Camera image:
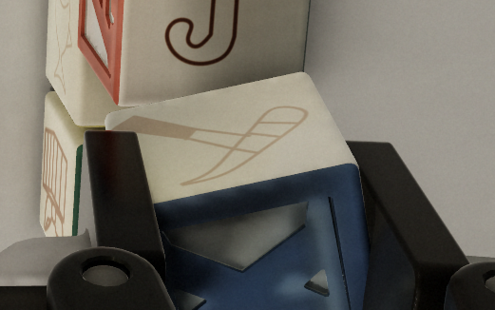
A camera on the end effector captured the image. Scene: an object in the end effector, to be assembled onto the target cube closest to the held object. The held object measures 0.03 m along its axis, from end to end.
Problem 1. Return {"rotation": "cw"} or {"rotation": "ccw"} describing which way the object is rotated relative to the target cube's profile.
{"rotation": "ccw"}
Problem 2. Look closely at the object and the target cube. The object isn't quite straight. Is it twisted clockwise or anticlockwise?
anticlockwise
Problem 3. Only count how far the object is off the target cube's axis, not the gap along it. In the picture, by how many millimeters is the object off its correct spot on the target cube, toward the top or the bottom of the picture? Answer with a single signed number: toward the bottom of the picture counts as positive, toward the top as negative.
-2.0 mm
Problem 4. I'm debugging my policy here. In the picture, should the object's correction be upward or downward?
Downward
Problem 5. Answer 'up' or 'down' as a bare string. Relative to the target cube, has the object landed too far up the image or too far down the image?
up
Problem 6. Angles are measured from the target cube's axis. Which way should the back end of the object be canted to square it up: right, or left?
It should be canted right.
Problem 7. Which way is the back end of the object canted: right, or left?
It's canted left.
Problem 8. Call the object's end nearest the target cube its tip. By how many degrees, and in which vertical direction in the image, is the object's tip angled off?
3° up
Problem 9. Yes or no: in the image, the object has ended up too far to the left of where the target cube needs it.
Yes
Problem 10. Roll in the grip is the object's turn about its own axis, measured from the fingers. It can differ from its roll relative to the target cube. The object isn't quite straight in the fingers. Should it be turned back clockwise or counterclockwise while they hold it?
It should be turned back clockwise, 15 degrees.
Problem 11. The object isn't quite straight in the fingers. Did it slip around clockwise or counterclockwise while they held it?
It slipped around counterclockwise, 15 degrees.
